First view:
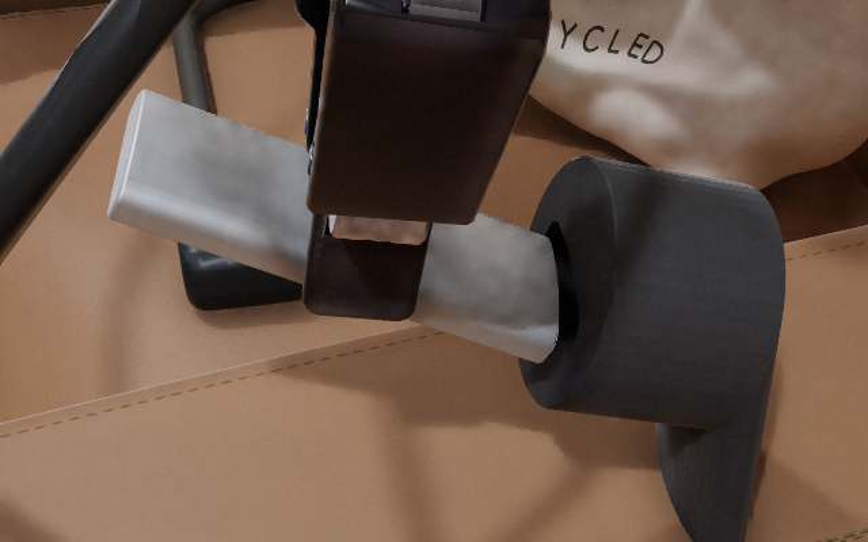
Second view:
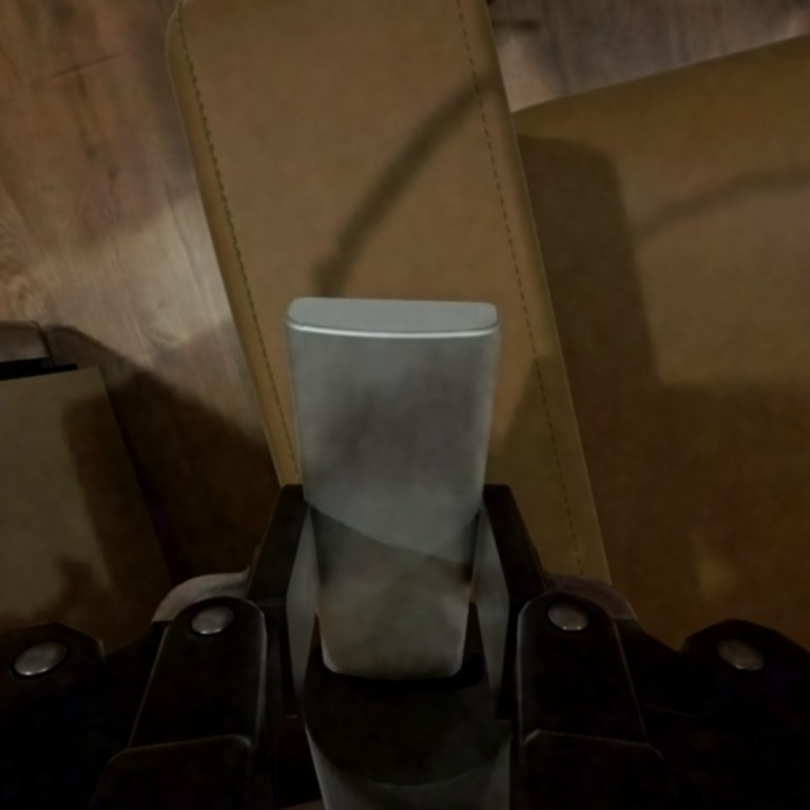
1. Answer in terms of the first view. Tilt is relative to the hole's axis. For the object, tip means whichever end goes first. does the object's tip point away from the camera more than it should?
yes
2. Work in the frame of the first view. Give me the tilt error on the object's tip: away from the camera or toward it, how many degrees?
Away from the camera, 2°
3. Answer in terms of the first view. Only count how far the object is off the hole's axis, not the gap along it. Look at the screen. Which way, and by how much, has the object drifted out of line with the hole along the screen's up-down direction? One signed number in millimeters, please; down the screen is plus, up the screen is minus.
+3 mm
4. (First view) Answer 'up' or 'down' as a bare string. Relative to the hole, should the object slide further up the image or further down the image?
up
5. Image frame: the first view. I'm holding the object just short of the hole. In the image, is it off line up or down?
down
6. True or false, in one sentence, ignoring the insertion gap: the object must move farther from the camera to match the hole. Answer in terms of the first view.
True, it must move farther from the camera.
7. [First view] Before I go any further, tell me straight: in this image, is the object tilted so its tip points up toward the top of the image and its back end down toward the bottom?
No
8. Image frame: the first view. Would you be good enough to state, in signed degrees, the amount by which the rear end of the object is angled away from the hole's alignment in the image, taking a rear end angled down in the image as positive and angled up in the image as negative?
-10°
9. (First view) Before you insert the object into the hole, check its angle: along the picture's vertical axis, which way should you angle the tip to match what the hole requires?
Up
